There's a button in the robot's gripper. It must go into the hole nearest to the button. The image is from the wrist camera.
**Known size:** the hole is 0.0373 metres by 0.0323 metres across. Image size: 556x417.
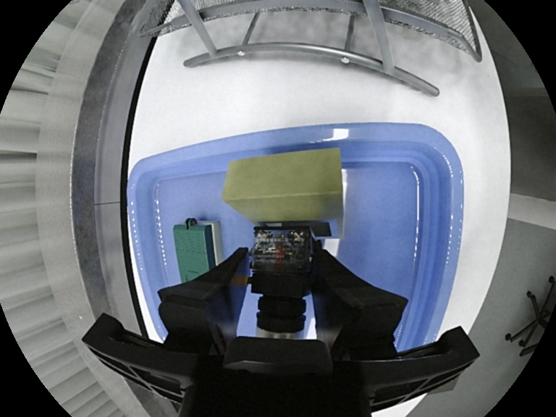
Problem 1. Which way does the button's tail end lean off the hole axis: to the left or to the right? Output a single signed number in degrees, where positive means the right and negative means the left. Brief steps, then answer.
Leading end at [287, 232]
50 mm back along its center line: [281, 312]
If it were straight, that would be at [280, 312]
The difference has a component of 0.5 px to the right
At about 1.68 px/mm, that's 0.5 / 1.68 = 0.3 mm
Its tail end leans asin(0.3 / 50) = 0° that way
So: 0

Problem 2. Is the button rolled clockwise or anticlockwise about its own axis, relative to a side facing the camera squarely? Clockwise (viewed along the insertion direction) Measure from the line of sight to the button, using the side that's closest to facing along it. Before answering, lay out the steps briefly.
Across its leading end, its midline runs from [262, 232] to [313, 232]
Square to the camera, that would run from [261, 230] to [313, 233]
So it's rolled about 15° anticlockwise
So: Anticlockwise

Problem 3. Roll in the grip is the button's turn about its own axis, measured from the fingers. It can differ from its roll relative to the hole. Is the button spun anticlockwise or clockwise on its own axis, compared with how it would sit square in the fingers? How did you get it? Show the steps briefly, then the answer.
Across its leading end, its midline runs from [262, 232] to [313, 232]
Square in the fingers, that would run from [261, 230] to [313, 233]
So it's rolled about 15° anticlockwise
So: Anticlockwise

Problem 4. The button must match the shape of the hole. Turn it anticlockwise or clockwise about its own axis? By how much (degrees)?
1° anticlockwise
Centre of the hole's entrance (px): [301, 230]
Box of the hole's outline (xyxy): [265, 222, 332, 236]
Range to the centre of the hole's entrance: 12.9 cm
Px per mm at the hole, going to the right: 1.6
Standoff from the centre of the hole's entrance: 1.7 mm
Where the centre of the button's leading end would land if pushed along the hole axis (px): [287, 229]
